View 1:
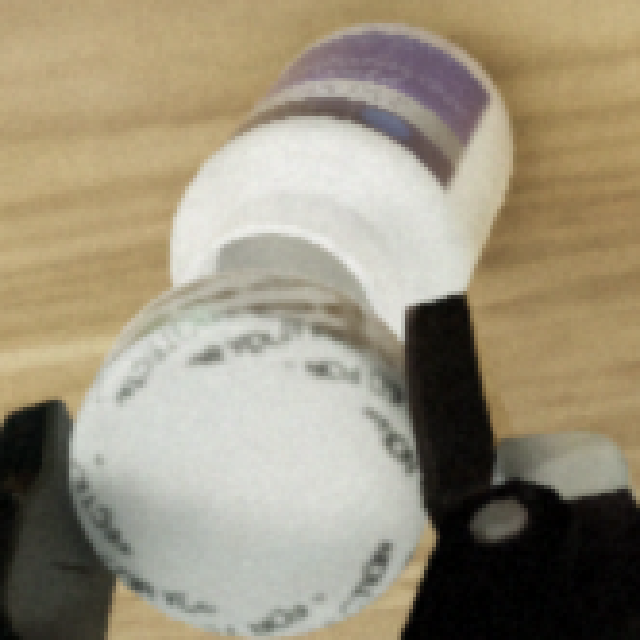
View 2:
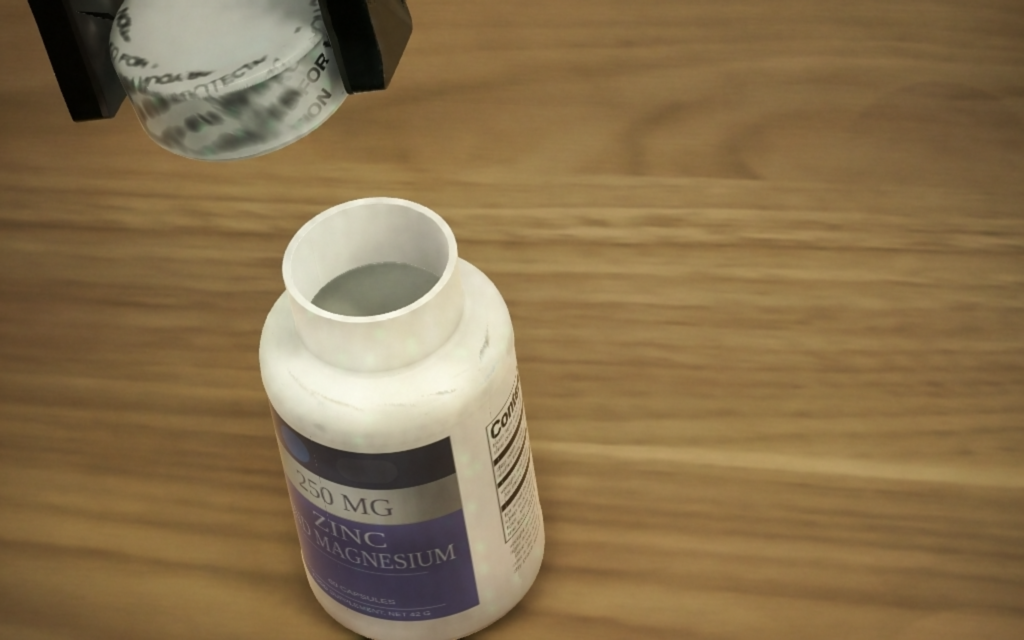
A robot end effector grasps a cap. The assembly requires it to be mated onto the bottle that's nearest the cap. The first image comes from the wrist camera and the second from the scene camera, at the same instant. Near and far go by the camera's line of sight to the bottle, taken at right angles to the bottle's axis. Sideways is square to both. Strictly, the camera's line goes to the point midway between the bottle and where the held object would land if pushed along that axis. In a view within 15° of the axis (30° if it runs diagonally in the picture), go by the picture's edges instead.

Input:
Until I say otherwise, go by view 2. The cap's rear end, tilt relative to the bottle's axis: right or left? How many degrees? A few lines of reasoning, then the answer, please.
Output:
Leading end at (252, 85)
10 mm back along its center line: (233, 41)
If it were straight, that would be at (242, 40)
The difference has a component of 9.0 px left
At about 6.08 px/mm, that's 9.0 / 6.08 = 1.5 mm
Its rear end leans asin(1.5 / 10) = 9° that way, so its leading end points right
So: left, 9°

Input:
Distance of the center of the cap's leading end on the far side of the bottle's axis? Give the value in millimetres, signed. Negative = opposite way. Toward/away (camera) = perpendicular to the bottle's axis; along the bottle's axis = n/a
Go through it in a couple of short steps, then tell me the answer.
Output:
View 2: leading end at (252, 85), bottle at (369, 258)
View 1: leading end at (262, 419), bottle at (279, 324)
Let g be the gap along the axis, d the offset away from view 2's camera, and s the offset to the right in view 2
s ≈ -13.8 mm
In view 2 it looks 32.0 mm out along the axis: 0.71 g + 0.7 d + 0.01 s = 32.0
In view 1 it looks 4.1 mm across the axis (right is positive): 0.9 d - 0.43 s = 4.1
Solving: g = 47.3 mm, d = -2.0 mm
So: -2.0

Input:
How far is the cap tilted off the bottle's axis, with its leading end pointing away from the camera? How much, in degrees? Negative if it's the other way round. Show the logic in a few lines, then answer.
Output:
If it were straight, the cap would be seen about 49° from end-on
It's seen about 52° from end-on
Its rear end leans 52 - 49 = 3° farther from the camera, so its leading end points closer to the camera
So: -3
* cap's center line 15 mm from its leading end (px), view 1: (247, 477)
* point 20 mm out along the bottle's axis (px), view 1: (242, 384)
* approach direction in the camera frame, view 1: [0.32, -0.40, 0.86]
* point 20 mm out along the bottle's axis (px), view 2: (353, 177)
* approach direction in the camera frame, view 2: [0.11, 0.69, 0.72]
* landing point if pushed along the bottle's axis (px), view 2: (294, 281)
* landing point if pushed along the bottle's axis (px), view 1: (347, 267)
